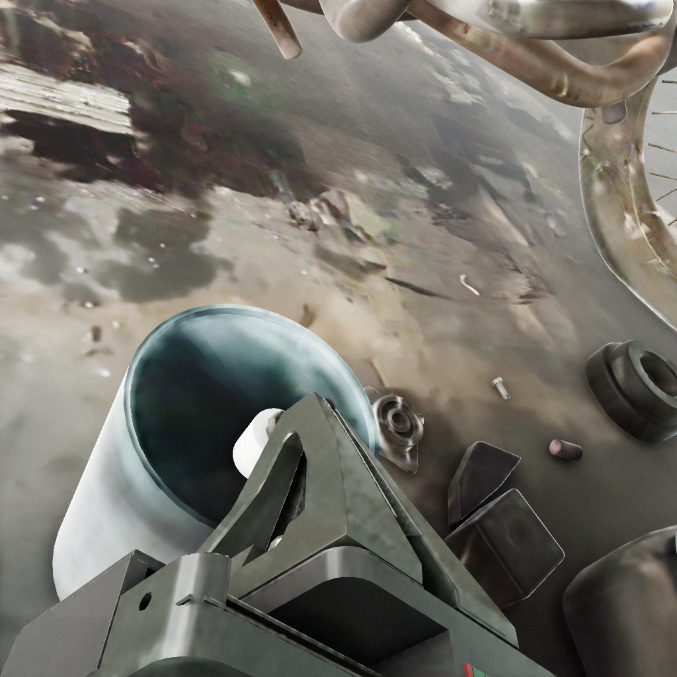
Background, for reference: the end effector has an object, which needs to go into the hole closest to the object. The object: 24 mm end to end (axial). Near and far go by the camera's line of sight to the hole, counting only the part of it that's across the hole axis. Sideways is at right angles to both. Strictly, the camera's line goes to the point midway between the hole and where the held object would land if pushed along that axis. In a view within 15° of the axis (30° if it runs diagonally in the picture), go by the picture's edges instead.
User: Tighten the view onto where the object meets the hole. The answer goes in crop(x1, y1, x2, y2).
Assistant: crop(220, 360, 320, 460)
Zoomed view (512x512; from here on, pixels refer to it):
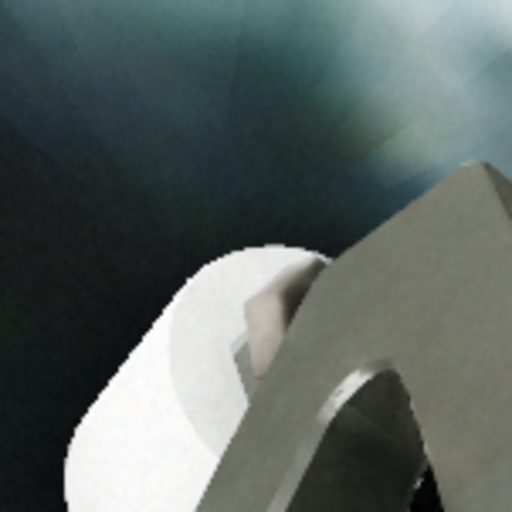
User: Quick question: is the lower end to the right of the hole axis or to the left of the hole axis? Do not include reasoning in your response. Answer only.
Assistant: Left
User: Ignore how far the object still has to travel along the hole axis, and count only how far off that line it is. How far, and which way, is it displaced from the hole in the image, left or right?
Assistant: 1.8 mm left
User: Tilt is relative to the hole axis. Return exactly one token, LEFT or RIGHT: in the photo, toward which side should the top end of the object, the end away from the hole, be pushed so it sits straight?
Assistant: LEFT
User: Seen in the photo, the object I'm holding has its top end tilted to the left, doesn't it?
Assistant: No
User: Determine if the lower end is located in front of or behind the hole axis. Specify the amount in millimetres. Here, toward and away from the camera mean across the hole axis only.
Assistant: 1.1 mm in front
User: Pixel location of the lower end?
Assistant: (293, 340)
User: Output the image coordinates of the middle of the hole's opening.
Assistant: (303, 373)
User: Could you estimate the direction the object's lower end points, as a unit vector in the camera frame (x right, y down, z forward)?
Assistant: [-0.69, 0.34, 0.64]
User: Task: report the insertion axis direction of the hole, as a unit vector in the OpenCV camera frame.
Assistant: [-0.47, 0.58, 0.67]
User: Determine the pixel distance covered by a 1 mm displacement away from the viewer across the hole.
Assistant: 12.8
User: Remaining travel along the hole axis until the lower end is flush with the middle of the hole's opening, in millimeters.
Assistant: 3.2 mm
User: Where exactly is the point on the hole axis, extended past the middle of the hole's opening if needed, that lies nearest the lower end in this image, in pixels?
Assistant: (324, 349)
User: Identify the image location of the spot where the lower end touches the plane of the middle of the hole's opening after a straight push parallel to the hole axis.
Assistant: (272, 365)
